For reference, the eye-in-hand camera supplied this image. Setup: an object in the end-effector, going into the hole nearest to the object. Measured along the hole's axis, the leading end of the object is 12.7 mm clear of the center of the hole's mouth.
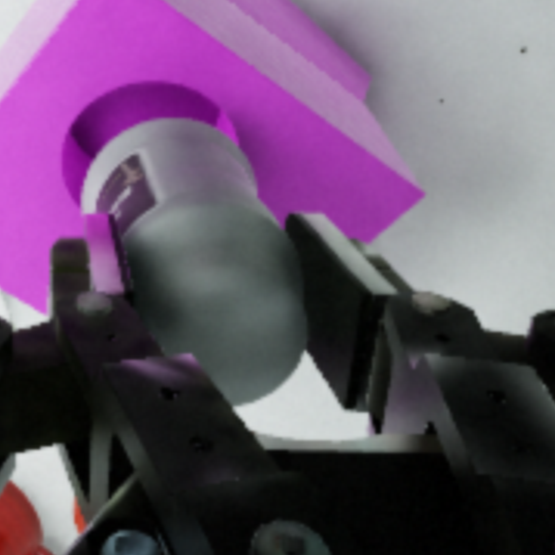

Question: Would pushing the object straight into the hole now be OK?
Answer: Not yet. Tilt the object's back end 5° left and 10° to the far side, pivoting on its leading end. Shift the object 3.4 mm left and 4.3 mm to the near side. Then push it straight in.
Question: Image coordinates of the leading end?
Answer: x=167, y=199
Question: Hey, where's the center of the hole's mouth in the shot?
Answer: x=149, y=162
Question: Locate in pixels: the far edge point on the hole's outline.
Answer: x=159, y=234
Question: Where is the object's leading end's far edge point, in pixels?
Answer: x=179, y=274
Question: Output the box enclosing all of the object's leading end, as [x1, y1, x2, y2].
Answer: [81, 116, 254, 276]
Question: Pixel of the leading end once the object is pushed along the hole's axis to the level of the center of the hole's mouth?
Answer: x=163, y=174
